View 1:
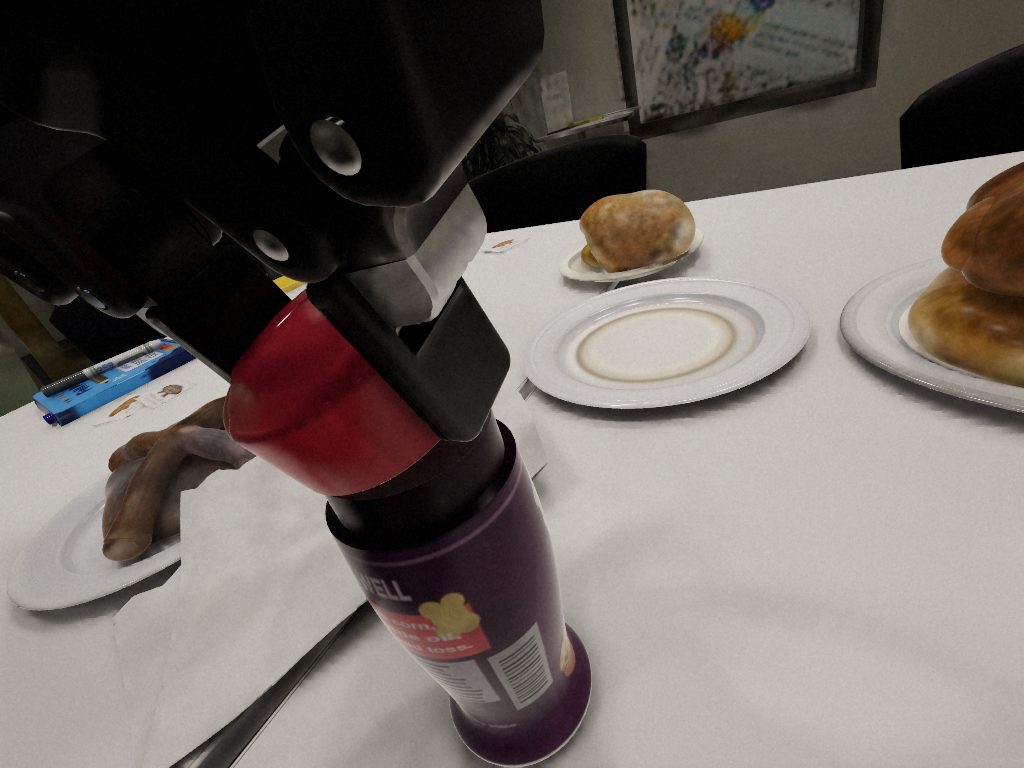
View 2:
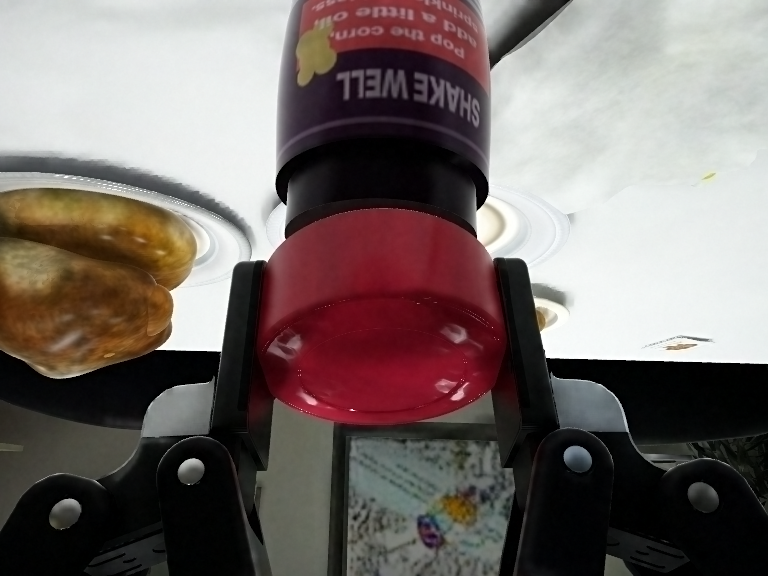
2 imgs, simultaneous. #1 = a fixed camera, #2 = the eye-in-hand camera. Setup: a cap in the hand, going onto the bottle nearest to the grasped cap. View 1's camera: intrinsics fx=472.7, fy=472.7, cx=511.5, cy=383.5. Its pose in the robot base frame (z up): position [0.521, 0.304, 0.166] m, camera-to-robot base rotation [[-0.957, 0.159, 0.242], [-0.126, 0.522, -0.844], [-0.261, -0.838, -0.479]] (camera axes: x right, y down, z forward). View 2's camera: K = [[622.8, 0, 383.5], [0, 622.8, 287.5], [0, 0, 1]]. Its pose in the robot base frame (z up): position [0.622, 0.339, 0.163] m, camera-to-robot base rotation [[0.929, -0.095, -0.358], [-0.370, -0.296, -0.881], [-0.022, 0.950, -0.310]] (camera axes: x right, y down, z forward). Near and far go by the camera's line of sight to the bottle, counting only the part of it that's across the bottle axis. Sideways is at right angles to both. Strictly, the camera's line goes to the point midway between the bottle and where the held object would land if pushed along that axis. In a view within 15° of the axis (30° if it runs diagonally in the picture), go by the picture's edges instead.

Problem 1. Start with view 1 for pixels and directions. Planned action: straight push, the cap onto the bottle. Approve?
No. Swing the cap's tail end 17.7 degrees right and 9.3 degrees to the far side, pivoting on its leading end. Then push it straight on.

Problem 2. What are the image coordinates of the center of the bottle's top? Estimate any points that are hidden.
x=403, y=433

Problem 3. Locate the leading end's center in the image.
x=385, y=392

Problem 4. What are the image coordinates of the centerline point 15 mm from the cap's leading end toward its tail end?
x=338, y=347

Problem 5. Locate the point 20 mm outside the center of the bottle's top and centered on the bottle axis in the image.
x=368, y=357

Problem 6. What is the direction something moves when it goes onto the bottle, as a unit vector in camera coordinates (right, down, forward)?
[0.26, 0.84, 0.48]

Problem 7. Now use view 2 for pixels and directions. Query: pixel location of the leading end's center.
x=379, y=289

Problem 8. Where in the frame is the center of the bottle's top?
x=380, y=241

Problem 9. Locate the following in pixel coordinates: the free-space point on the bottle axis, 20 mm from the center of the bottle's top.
x=378, y=329

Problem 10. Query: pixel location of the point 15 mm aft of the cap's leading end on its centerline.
x=381, y=348

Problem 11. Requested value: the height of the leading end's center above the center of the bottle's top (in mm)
11.0

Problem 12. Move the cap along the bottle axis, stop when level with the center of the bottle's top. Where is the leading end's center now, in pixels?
x=380, y=241

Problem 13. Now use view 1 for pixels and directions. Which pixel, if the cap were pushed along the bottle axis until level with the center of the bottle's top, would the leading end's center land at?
x=404, y=432
